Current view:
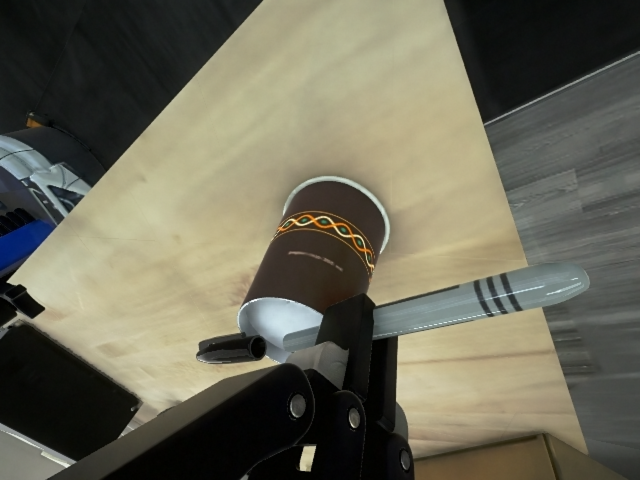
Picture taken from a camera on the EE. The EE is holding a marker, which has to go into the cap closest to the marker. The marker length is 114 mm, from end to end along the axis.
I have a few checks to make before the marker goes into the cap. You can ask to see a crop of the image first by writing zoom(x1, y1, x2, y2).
zoom(240, 280, 360, 400)
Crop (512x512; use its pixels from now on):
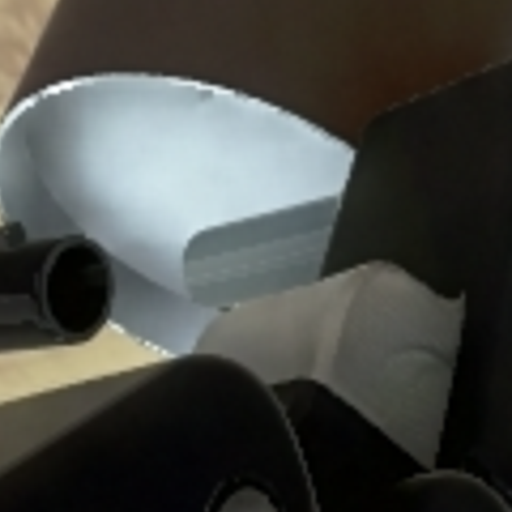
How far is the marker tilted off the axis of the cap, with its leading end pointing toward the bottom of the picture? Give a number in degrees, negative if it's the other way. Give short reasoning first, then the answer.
Leading end at (212, 268)
10 mm back along its center line: (269, 254)
If it were straight, that would be at (279, 258)
The difference has a component of 5.1 px toward the top of the picture
At about 9.44 px/mm, that's 5.1 / 9.44 = 0.5 mm
Its rear end leans asin(0.5 / 10) = 3° that way, so its leading end points toward the bottom of the picture
Answer: +3
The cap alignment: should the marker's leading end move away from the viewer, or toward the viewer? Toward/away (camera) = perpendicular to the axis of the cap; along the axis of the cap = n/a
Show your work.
Leading end at (212, 268), cap at (78, 288)
Gap along the axis ≈ 19.7 mm
Pushed straight in, it lands at (91, 285)
Its miss has a component of 13.6 px away from the viewer
Scale that way ≈ 5.92 px/mm
Offset = 13.6 / 5.92 = 2.3 mm
Answer: Toward
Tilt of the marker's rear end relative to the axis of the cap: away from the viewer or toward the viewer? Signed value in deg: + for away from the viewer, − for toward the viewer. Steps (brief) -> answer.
If it were straight, the marker would be seen about 50° from end-on
It's seen about 40° from end-on
Its rear end leans 50 - 40 = 10° toward the viewer, so its leading end points away from the viewer
Answer: -10
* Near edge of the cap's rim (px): (46, 292)
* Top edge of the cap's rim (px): (76, 243)
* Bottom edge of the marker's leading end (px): (217, 308)
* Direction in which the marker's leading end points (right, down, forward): [-0.71, 0.38, 0.59]
